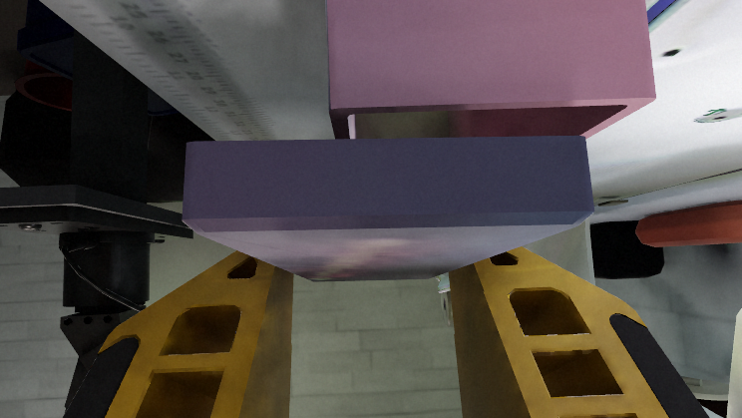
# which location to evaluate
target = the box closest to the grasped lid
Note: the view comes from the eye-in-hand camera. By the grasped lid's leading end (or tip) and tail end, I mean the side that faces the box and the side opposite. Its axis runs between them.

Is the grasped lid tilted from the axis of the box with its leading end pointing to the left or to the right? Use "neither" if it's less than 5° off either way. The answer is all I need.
neither

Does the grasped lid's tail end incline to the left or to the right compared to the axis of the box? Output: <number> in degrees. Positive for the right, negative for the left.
-1

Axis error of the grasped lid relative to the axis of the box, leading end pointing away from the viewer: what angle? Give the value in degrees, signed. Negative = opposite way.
5

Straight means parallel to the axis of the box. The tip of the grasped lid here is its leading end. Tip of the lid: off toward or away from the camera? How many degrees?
Away, 5°

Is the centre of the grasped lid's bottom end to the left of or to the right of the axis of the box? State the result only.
Left

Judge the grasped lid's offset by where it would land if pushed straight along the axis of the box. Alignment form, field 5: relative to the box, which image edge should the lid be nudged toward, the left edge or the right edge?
Right edge

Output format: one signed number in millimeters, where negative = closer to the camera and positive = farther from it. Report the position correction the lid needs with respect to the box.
2.5
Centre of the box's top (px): (427, 186)
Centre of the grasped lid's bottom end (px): (374, 228)
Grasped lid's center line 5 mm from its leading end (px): (375, 253)
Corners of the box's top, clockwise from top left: (323, 107), (667, 95), (459, 210), (351, 215)
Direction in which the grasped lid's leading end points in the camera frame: [-0.03, -0.98, 0.19]
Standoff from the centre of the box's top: 8.2 mm
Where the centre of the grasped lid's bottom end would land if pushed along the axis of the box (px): (372, 187)
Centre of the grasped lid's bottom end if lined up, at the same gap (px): (429, 226)
